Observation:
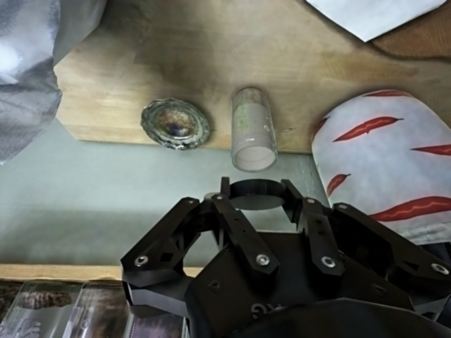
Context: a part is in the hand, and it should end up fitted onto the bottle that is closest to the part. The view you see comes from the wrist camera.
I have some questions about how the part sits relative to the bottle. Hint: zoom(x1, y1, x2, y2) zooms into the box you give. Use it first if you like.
zoom(210, 130, 310, 230)
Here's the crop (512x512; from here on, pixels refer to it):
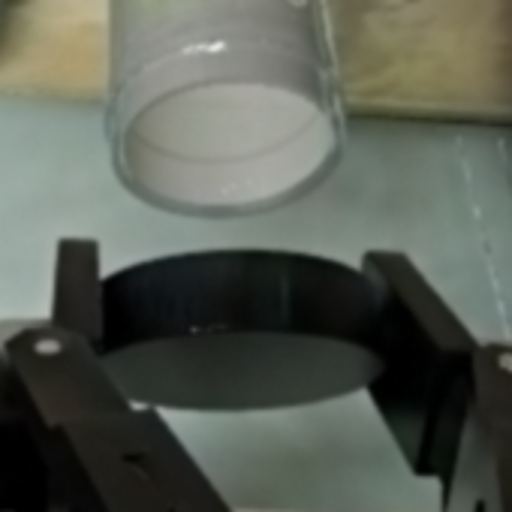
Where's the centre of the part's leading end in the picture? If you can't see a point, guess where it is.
[228, 305]
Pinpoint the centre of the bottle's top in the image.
[226, 154]
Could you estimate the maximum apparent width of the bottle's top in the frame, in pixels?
238 px
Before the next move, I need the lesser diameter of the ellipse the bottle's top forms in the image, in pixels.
142 px
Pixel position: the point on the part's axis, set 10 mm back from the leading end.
[231, 361]
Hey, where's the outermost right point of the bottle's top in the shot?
[346, 143]
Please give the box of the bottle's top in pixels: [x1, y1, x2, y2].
[109, 75, 346, 219]
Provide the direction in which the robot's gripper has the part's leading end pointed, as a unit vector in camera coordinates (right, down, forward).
[0.02, -0.90, 0.44]
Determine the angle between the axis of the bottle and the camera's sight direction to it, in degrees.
53 degrees
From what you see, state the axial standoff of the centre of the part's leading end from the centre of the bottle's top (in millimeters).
34.0 mm
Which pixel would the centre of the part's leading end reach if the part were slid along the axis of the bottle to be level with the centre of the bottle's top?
[216, 152]
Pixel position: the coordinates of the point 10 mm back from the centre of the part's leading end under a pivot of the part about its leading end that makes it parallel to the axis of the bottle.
[232, 358]
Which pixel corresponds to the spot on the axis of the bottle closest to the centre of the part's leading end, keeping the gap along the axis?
[239, 308]
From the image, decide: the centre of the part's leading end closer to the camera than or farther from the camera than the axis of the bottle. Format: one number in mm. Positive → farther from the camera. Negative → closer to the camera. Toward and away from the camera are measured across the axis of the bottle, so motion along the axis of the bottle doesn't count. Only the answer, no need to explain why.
-1.1
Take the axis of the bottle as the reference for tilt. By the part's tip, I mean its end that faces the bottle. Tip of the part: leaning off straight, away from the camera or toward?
Toward
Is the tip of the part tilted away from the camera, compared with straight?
No
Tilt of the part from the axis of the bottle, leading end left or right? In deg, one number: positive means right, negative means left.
1
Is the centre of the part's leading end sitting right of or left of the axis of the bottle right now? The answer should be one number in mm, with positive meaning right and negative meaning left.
-1.9
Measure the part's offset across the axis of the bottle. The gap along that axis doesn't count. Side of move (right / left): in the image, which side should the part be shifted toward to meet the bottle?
Right
